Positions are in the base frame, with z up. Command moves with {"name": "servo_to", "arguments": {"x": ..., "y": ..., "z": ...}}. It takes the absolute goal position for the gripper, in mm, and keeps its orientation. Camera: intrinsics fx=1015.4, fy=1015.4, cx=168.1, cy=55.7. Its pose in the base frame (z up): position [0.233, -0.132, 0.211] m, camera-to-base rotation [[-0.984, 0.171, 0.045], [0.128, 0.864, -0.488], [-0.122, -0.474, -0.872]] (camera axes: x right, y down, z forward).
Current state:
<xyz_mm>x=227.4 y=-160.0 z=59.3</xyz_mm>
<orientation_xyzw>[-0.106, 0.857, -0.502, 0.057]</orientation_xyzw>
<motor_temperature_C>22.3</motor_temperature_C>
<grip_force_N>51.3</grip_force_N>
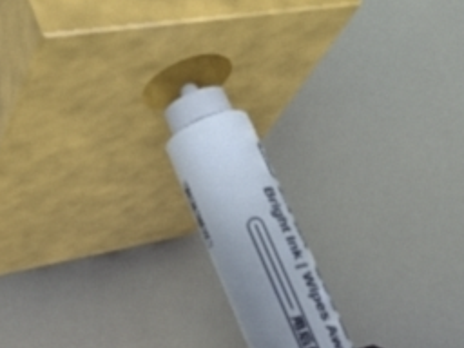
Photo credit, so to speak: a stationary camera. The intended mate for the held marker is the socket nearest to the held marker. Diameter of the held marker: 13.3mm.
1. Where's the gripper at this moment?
x=227.4 y=-160.0 z=59.3

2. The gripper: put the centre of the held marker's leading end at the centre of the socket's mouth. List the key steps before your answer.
Now at x=227.4 y=-160.0 z=59.3
Move by x=0.0 y=-2.5 z=-4.2
x: 227.4 + 0.0 = 227.4
y: -160.0 - 2.5 = -162.5
z: 59.3 - 4.2 = 55.1
Answer: {"name": "servo_to", "arguments": {"x": 227.4, "y": -162.5, "z": 55.1}}

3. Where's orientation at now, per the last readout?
[-0.106, 0.857, -0.502, 0.057]
